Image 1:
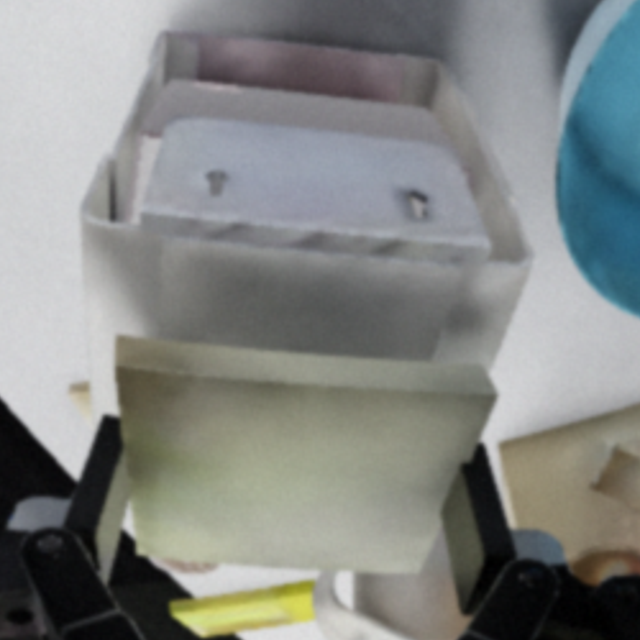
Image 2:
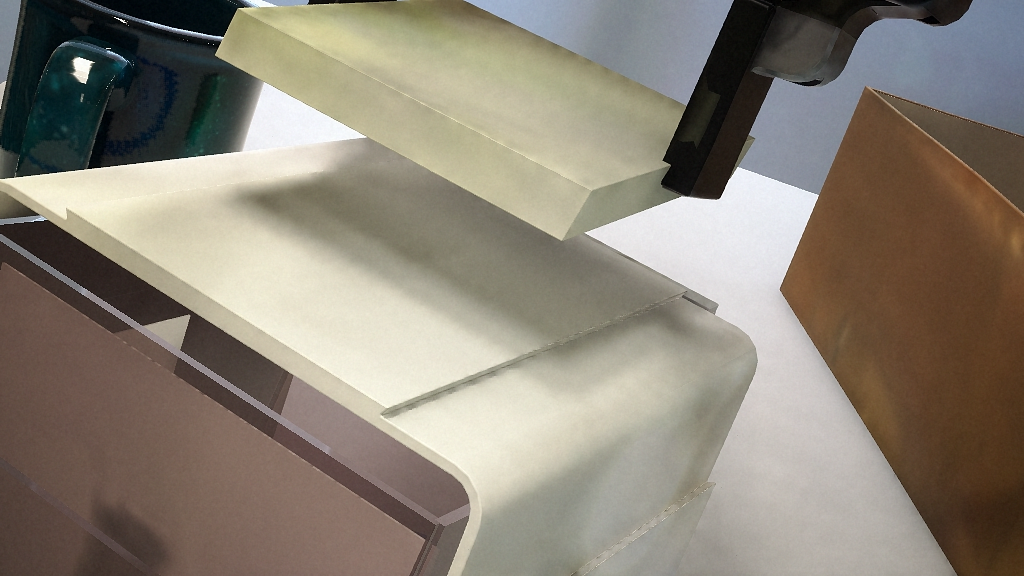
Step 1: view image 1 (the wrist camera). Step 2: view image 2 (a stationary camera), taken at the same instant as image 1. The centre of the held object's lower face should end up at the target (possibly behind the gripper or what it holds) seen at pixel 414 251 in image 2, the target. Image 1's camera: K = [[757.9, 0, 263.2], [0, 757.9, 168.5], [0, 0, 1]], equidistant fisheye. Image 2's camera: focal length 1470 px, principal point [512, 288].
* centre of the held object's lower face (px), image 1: [287, 462]
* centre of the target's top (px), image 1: [284, 414]
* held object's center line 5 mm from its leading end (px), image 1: [287, 479]
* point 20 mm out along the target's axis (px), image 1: [283, 472]
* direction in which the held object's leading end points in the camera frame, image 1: [0.03, -0.54, 0.84]
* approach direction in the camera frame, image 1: [0.03, -0.52, 0.85]
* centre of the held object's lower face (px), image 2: [490, 121]
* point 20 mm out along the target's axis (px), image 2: [446, 158]
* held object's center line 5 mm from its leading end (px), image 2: [497, 97]
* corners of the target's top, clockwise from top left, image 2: [62, 204], [431, 150], [690, 289], [388, 409]
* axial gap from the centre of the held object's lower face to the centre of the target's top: 26 mm
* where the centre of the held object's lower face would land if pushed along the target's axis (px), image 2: [448, 241]
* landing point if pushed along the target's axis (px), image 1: [288, 383]
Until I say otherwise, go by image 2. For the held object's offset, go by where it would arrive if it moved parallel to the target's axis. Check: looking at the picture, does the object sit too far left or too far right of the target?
Too far right
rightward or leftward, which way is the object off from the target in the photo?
rightward
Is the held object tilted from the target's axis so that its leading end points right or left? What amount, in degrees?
1 degree right
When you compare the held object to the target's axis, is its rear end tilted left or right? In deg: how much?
1 degree left
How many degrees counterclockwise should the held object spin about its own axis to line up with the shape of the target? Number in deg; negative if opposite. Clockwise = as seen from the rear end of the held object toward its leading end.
-2
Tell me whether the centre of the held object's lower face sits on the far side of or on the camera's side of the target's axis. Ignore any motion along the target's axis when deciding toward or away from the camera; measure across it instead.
far side
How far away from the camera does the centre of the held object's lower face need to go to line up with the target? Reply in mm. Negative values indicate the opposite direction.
-12
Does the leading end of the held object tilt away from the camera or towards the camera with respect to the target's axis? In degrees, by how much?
1 degree away
